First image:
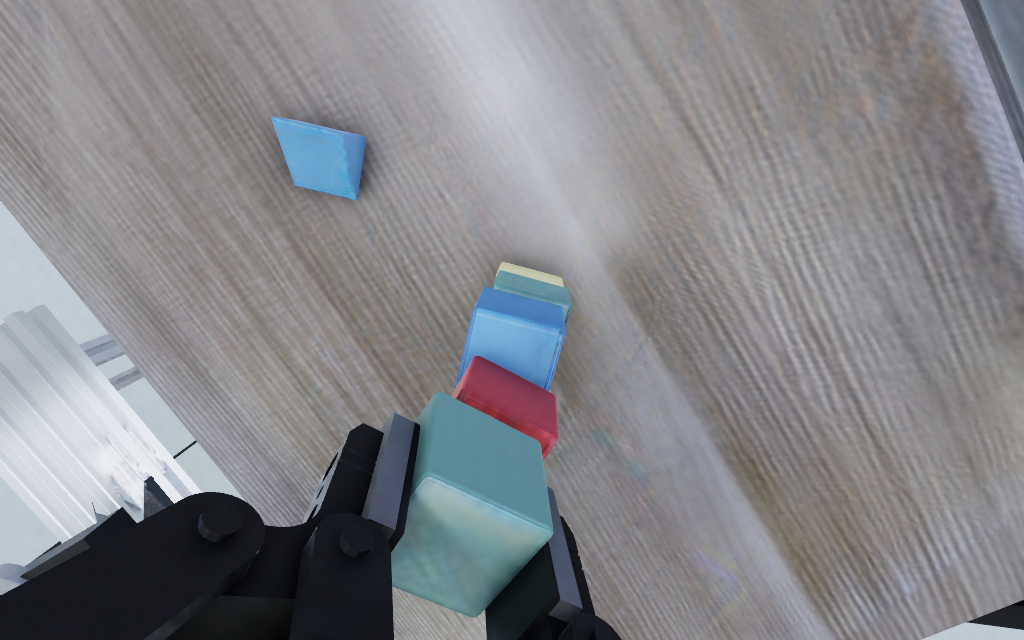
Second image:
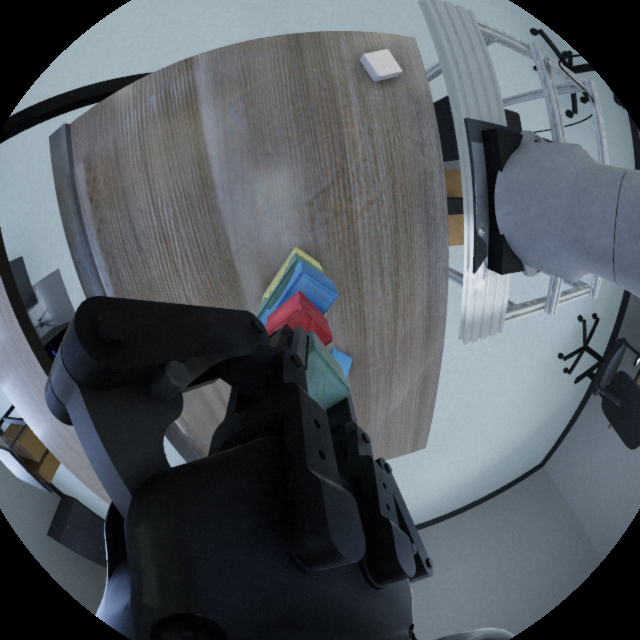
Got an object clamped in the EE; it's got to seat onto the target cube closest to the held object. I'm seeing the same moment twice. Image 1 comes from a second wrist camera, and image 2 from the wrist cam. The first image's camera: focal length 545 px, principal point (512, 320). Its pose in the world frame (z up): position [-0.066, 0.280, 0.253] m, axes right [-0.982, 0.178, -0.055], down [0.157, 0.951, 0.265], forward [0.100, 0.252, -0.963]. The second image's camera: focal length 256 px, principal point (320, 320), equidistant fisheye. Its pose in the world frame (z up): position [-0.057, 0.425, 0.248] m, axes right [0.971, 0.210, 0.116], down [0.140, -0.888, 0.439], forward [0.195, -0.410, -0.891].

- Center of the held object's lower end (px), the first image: (459, 458)
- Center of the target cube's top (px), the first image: (486, 457)
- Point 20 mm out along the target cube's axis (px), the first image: (477, 500)
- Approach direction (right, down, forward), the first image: [0.06, -0.27, 0.96]
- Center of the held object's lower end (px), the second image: (305, 364)
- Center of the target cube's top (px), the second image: (299, 340)
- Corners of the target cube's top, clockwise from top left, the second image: (263, 339), (301, 307), (334, 341), (296, 368)
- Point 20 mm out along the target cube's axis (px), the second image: (300, 360)
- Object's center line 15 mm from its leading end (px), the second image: (306, 377)
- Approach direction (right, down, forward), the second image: [-0.12, -0.44, 0.89]
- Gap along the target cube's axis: 12.7 mm
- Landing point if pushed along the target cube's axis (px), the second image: (303, 351)
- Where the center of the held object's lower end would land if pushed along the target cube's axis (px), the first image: (466, 434)

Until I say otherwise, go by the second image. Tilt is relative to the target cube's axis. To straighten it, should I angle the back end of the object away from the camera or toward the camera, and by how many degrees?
Away from the camera, 11 degrees

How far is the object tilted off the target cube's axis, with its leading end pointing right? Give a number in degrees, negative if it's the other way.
0

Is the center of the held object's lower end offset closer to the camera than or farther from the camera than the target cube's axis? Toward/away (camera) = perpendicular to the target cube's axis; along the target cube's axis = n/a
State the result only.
Farther

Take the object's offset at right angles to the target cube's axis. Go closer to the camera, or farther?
Closer.

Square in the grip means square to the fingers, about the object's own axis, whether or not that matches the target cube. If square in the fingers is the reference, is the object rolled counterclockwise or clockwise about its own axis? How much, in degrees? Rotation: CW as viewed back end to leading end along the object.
1° clockwise

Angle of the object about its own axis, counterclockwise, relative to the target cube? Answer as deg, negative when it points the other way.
-5

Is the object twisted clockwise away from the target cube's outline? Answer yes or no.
Yes

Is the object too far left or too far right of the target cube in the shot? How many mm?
Right, 1.9 mm

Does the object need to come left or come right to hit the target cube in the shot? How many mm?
Left, 1.9 mm

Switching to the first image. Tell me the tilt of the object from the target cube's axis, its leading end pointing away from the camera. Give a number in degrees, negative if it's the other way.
-9

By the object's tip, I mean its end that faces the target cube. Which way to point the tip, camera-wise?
Away from the camera.

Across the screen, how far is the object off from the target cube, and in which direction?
6.7 mm to the left

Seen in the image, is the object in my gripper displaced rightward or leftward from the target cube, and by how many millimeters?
Leftward, 6.7 mm
